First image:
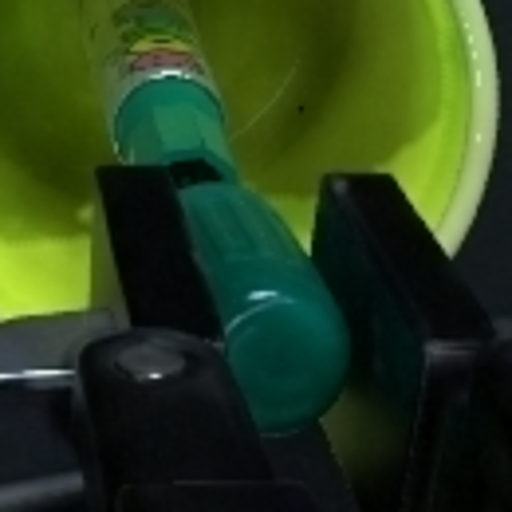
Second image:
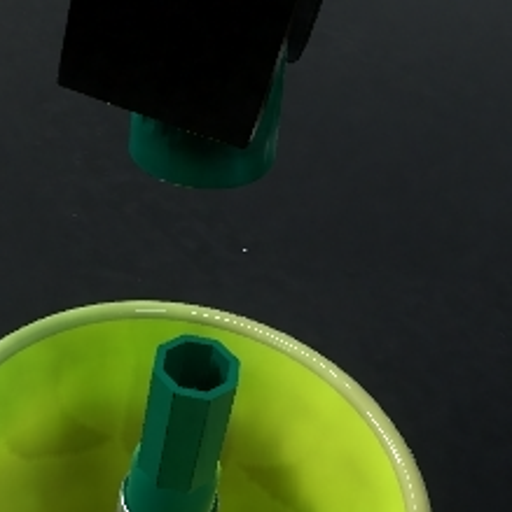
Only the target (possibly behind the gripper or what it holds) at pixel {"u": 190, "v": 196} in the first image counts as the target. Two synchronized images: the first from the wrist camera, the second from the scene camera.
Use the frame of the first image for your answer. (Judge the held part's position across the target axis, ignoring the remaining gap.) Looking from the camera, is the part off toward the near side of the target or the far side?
Near side
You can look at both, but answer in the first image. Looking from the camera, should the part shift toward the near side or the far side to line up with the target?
Far side
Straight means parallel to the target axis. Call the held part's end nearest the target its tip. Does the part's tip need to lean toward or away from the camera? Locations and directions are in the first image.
It needs to lean toward the camera.
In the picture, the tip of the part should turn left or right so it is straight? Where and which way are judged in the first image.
right
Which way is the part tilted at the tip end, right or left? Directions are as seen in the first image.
Left
